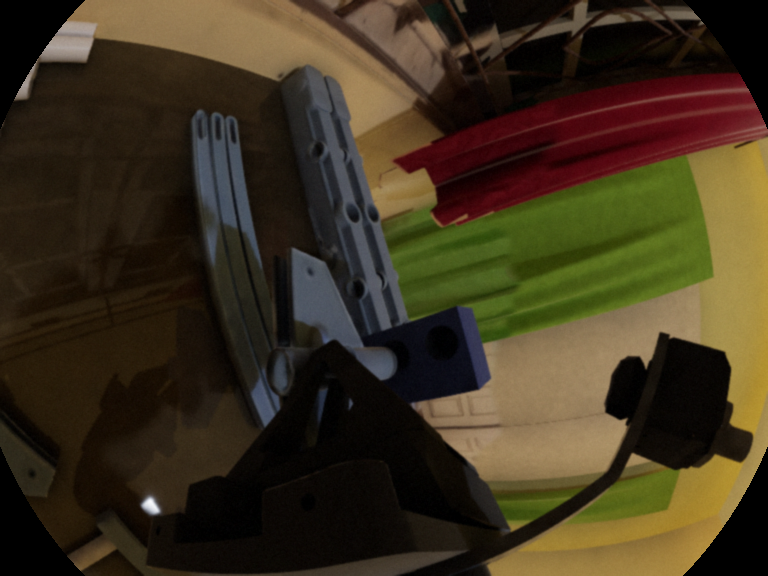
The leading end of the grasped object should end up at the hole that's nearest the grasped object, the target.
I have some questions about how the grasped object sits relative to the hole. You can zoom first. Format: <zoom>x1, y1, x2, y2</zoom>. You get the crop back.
<zoom>340, 310, 440, 410</zoom>
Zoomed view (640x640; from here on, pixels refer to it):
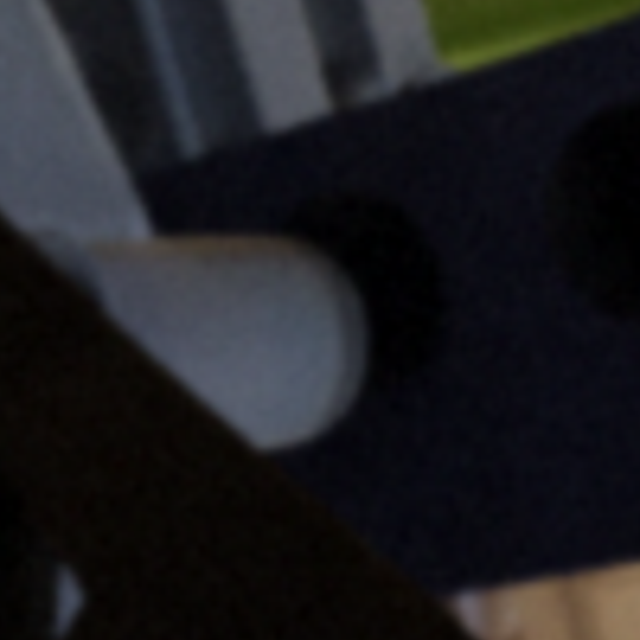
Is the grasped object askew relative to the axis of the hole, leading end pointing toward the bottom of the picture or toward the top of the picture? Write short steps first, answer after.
Leading end at x=277, y=340
20 mm back along its center line: x=169, y=352
If it were straight, that would be at x=169, y=363
The difference has a component of 10.4 px toward the top of the picture
At about 9.97 px/mm, that's 10.4 / 9.97 = 1.0 mm
Its back end leans asin(1.0 / 20) = 3° that way, so its leading end points toward the bottom of the picture
=> down
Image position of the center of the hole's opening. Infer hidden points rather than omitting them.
x=350, y=293
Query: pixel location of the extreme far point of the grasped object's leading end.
x=192, y=356
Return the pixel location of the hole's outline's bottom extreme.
x=371, y=395
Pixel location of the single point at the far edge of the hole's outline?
x=264, y=311
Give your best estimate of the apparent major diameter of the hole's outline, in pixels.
208 px
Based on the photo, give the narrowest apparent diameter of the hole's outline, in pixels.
179 px
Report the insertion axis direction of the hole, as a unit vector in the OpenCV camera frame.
[0.54, 0.10, 0.84]
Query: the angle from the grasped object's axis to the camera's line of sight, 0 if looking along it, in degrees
33 deg
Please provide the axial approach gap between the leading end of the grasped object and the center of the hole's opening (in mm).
16.1 mm
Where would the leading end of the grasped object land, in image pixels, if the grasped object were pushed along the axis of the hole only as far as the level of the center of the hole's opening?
x=352, y=323
